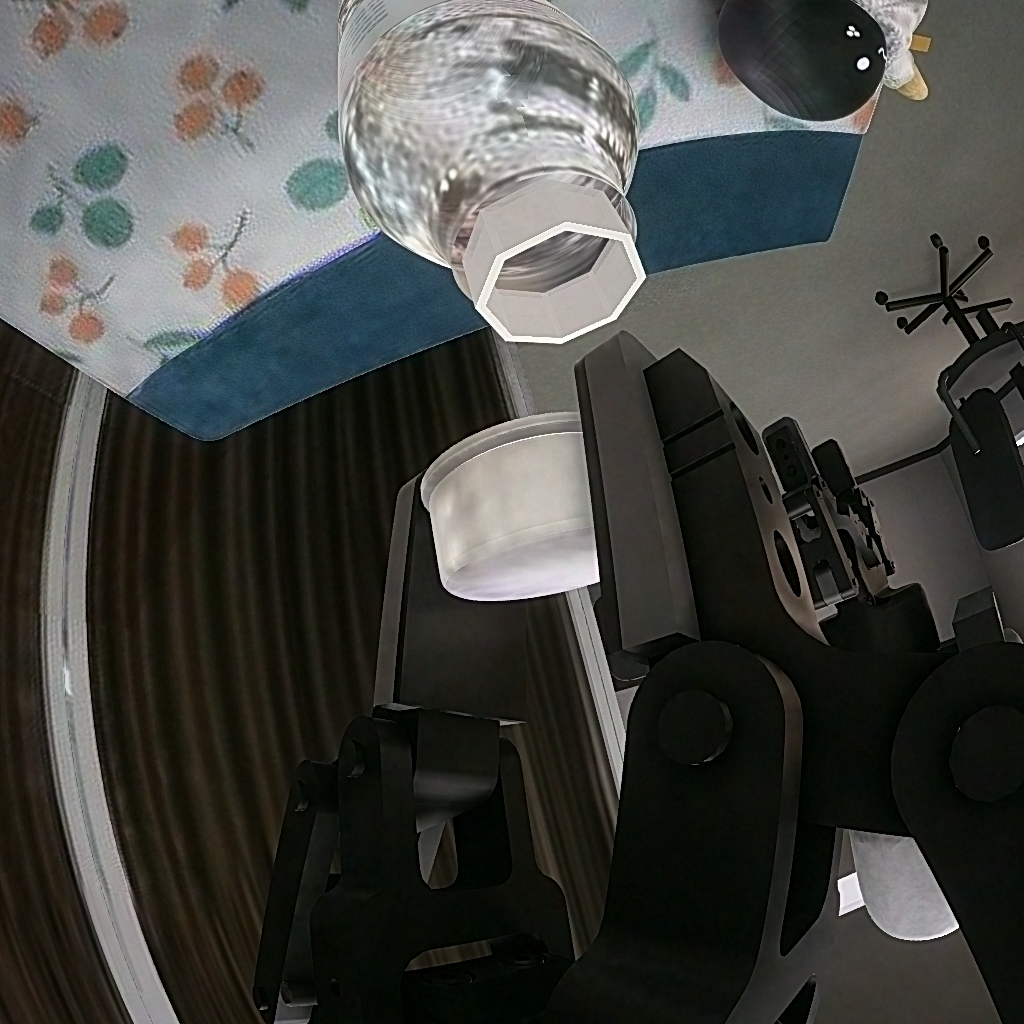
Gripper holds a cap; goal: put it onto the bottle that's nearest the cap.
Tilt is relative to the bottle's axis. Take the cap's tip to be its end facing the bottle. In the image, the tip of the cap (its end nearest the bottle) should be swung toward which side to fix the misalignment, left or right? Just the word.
left

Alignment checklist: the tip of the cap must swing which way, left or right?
left

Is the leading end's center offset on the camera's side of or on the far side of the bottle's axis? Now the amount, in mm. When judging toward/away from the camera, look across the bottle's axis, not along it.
far side, 7.7 mm

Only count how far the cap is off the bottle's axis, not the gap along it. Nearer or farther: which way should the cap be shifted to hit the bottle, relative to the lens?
Nearer

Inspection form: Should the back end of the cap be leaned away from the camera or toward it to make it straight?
The back end should be leaned 2° away from the camera.

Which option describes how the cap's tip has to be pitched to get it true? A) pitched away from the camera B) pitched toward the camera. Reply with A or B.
B

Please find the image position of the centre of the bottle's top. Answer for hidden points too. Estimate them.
x=563, y=290

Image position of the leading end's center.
x=534, y=474

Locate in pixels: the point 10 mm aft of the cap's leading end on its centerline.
x=550, y=543

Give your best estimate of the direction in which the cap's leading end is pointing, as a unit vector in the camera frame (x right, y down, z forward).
[-0.19, -0.91, 0.36]

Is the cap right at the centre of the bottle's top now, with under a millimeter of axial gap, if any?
no

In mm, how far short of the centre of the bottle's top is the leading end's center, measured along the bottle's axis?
23.0 mm

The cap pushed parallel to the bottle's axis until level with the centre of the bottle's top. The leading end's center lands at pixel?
x=497, y=346
